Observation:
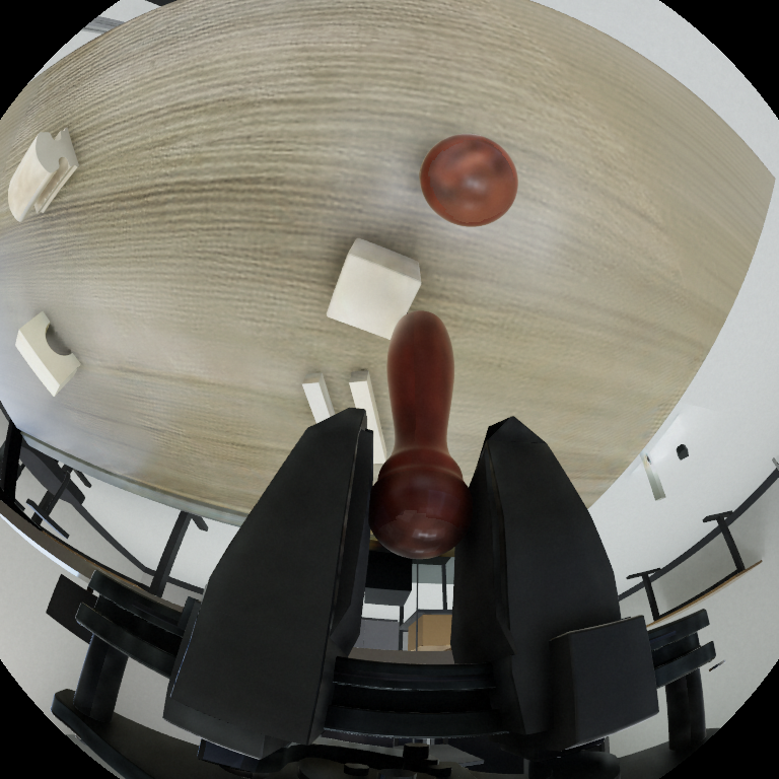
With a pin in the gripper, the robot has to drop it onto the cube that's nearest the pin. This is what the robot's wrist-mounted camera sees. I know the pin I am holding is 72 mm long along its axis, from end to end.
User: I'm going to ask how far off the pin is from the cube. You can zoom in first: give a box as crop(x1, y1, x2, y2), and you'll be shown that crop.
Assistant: crop(240, 150, 620, 530)
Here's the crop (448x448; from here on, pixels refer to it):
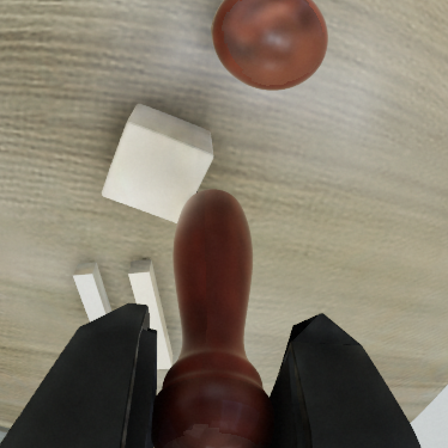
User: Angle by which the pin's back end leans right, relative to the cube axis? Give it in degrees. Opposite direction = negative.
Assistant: -2
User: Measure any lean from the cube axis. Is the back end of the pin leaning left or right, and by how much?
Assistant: Left, 2°
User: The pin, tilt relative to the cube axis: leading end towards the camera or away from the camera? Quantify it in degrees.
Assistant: Away, 1°
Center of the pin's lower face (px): [212, 216]
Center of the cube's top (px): [155, 176]
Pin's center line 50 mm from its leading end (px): [212, 353]
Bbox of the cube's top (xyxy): [99, 121, 215, 226]
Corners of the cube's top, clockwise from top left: [126, 121], [215, 156], [180, 226], [99, 196]
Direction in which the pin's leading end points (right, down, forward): [0.07, -0.60, 0.80]
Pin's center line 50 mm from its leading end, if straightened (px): [220, 359]
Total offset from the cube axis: 17.9 mm
